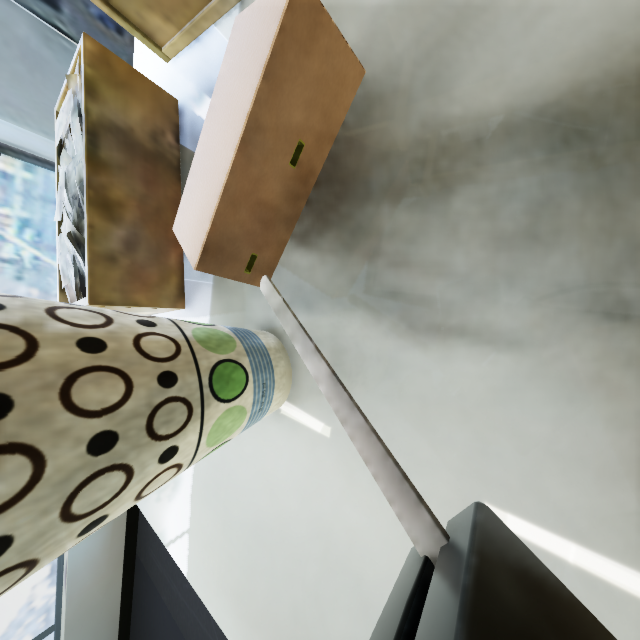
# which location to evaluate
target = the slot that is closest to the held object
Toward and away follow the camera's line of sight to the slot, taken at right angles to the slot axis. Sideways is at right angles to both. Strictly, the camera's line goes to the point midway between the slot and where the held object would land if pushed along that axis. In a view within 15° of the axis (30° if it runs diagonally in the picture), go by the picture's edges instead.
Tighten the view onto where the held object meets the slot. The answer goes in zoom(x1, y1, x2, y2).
zoom(210, 220, 310, 320)
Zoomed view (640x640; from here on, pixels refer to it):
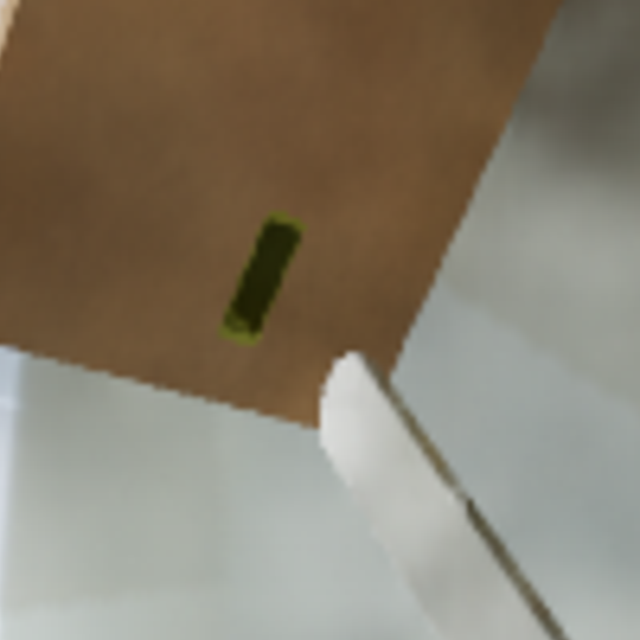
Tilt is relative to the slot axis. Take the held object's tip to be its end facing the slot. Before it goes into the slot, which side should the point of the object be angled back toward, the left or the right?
It should be angled back toward the left.
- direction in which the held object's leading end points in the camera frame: [-0.47, -0.59, 0.66]
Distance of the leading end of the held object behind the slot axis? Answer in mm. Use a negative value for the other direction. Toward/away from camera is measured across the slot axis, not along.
4.8
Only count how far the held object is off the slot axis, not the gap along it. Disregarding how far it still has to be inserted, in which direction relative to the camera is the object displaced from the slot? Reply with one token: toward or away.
away
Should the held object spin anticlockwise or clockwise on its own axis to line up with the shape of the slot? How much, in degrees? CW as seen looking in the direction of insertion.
clockwise, 5 deg
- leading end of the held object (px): (335, 383)
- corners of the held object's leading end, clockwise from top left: (341, 341), (360, 346), (330, 423), (310, 419)
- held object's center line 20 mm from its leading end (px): (451, 562)
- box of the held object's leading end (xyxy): [310, 341, 360, 423]
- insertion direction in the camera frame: [-0.55, -0.54, 0.64]
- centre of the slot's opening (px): (261, 279)
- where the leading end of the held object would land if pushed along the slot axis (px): (296, 340)
